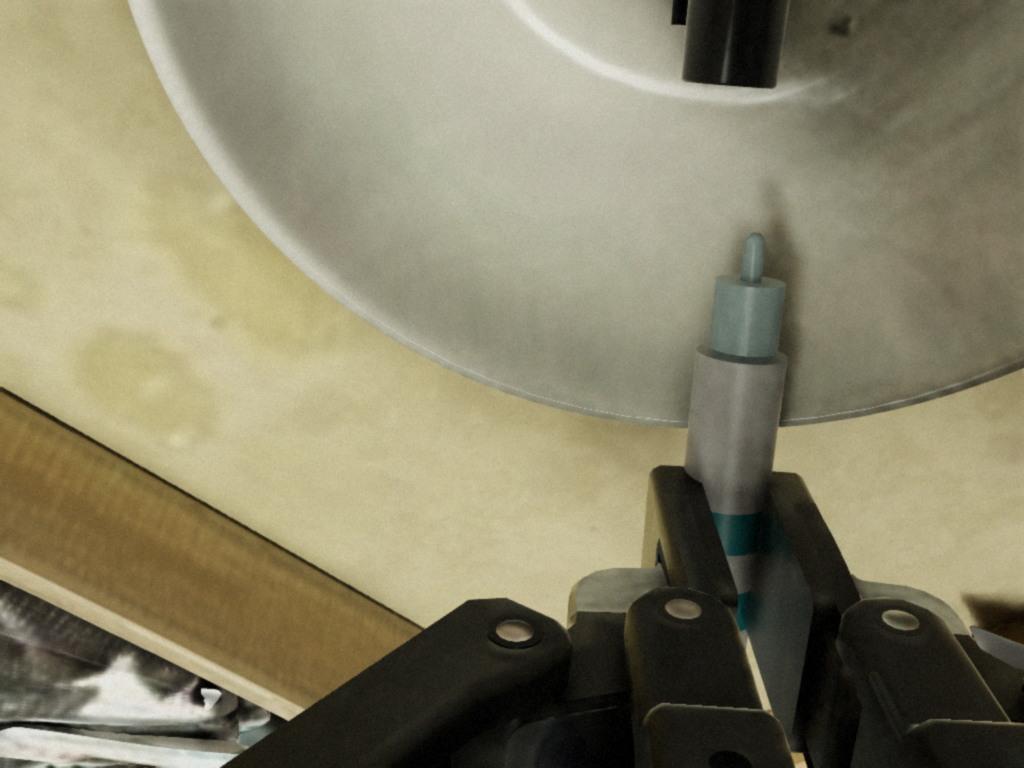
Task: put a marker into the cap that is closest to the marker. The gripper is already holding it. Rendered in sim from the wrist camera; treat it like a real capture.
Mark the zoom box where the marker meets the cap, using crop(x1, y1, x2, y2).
crop(524, 40, 1024, 540)
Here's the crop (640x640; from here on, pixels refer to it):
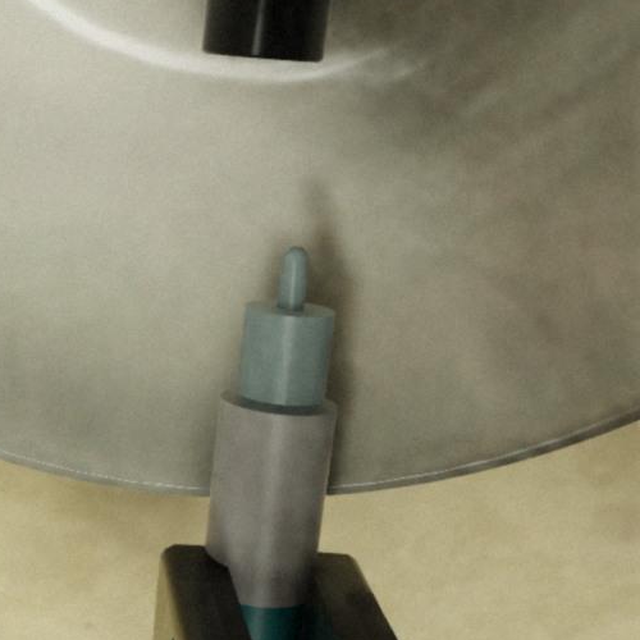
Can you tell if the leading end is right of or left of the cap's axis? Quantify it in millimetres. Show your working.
Leading end at [297, 245], cap at [261, 57]
Gap along the axis ≈ 18.5 mm
Pushed straight in, it lands at [321, 62]
Its miss has a component of 60.4 px right
Scale that way ≈ 10.07 px/mm
Offset = 60.4 / 10.07 = 6.0 mm
=> 6.0 mm right
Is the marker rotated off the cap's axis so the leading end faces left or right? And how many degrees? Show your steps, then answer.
Leading end at [297, 245]
30 mm back along its center line: [265, 518]
If it were straight, that would be at [261, 517]
The difference has a component of 3.6 px right
At about 9.3 px/mm, that's 3.6 / 9.3 = 0.4 mm
Its back end leans asin(0.4 / 30) = 1° that way, so its leading end points left
=> 1° left
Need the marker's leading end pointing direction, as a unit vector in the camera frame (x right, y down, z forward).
[0.06, -0.96, -0.27]
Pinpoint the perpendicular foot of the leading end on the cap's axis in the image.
[239, 238]
